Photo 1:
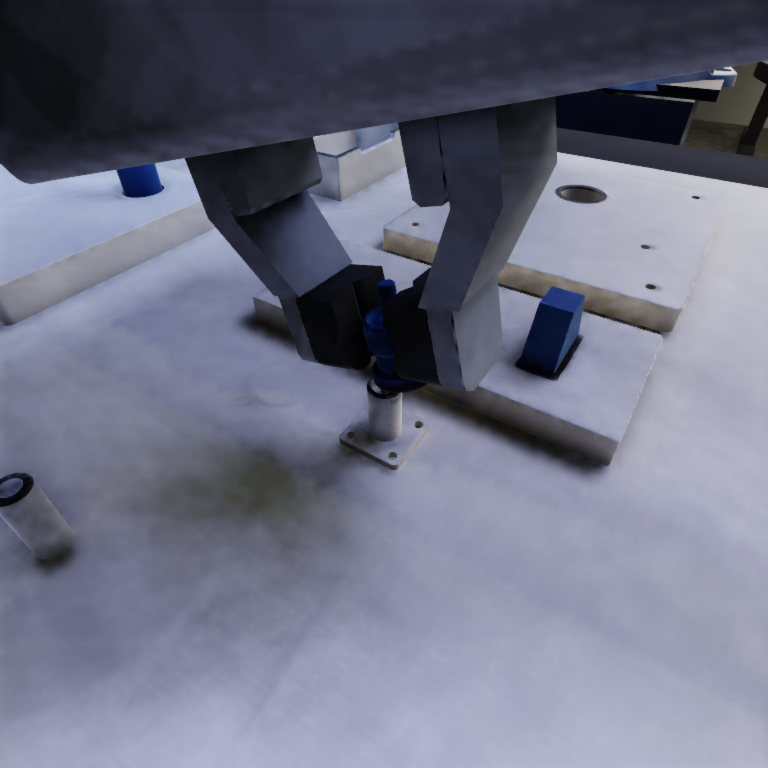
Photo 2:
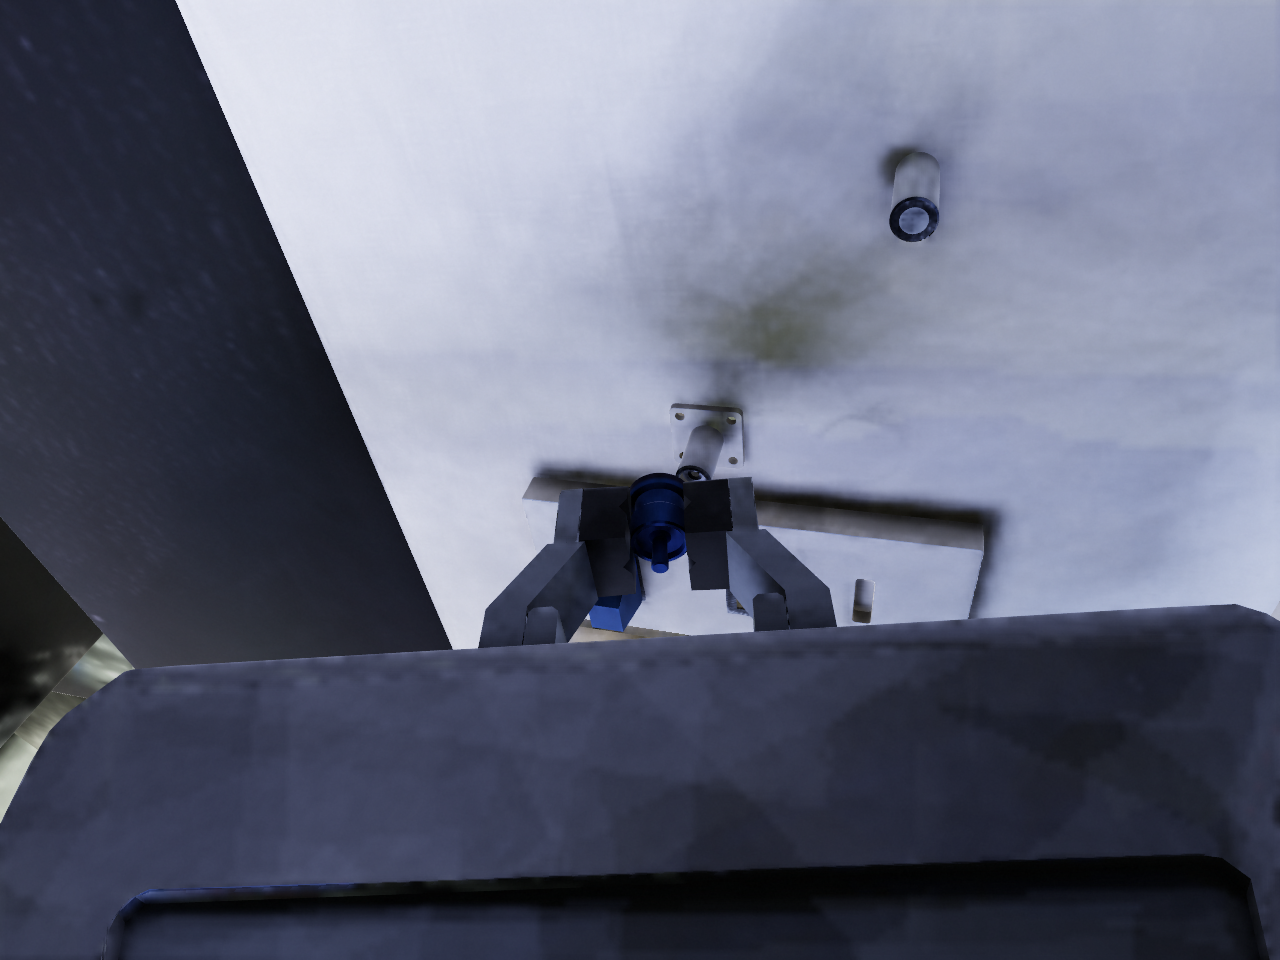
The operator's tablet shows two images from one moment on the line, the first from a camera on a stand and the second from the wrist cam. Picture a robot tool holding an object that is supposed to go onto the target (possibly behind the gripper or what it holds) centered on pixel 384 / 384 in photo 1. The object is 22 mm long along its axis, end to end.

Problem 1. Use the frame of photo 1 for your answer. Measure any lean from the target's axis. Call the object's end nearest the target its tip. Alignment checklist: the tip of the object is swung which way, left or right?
right
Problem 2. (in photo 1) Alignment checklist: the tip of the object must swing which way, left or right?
left
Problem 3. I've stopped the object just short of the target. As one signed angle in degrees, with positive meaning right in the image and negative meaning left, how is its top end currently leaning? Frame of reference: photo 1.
-12°
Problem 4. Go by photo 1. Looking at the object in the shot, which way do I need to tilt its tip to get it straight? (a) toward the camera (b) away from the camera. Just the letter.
b
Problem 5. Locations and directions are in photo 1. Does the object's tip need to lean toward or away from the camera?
It needs to lean away from the camera.
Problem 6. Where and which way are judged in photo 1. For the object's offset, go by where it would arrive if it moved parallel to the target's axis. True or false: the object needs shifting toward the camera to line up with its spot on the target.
False
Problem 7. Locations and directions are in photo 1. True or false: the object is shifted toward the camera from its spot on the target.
True
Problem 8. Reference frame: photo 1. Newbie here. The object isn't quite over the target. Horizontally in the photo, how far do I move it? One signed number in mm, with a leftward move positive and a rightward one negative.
+4.8 mm
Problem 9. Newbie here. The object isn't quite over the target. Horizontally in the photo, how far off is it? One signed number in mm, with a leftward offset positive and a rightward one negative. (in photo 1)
-4.8 mm
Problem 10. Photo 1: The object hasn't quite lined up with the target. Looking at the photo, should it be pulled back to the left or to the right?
It should be pulled back to the left.
